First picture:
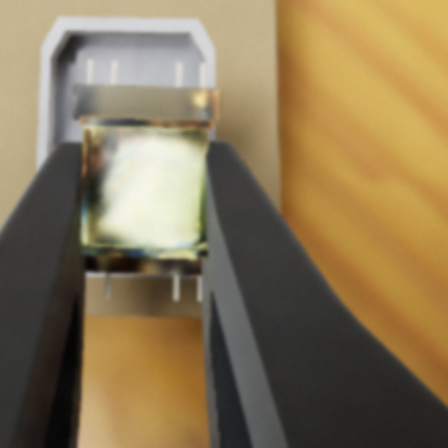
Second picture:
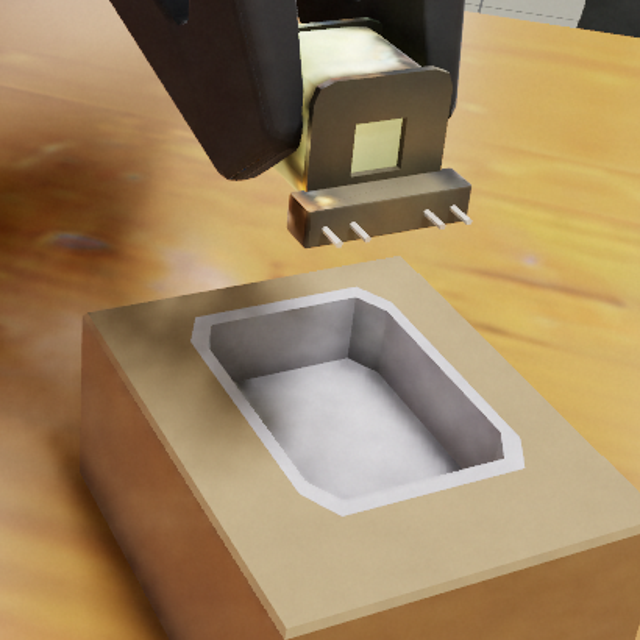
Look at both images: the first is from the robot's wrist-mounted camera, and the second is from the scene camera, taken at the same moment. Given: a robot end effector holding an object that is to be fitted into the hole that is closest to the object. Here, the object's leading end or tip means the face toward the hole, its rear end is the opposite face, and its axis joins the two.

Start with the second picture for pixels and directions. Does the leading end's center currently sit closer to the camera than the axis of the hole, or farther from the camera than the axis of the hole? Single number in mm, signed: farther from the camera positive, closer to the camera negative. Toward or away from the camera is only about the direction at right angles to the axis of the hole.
1
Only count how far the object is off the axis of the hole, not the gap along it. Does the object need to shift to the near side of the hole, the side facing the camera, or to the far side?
near
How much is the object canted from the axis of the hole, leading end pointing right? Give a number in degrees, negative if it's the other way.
1.0
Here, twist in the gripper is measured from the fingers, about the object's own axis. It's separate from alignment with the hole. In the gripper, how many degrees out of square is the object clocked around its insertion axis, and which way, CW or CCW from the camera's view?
1.5° CW
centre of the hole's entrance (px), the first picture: (126, 142)
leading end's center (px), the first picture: (144, 175)
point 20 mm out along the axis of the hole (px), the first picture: (122, 148)
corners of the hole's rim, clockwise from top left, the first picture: (51, 30), (205, 32), (206, 263), (43, 260)
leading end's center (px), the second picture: (337, 187)
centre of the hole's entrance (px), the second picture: (350, 388)
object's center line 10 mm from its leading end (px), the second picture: (347, 91)
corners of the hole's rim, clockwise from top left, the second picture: (194, 328), (371, 294), (521, 454), (323, 505)
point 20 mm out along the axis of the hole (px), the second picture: (373, 220)
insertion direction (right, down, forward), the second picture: [-0.08, 0.85, 0.52]
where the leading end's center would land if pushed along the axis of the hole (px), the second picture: (314, 377)
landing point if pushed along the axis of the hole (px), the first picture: (145, 164)
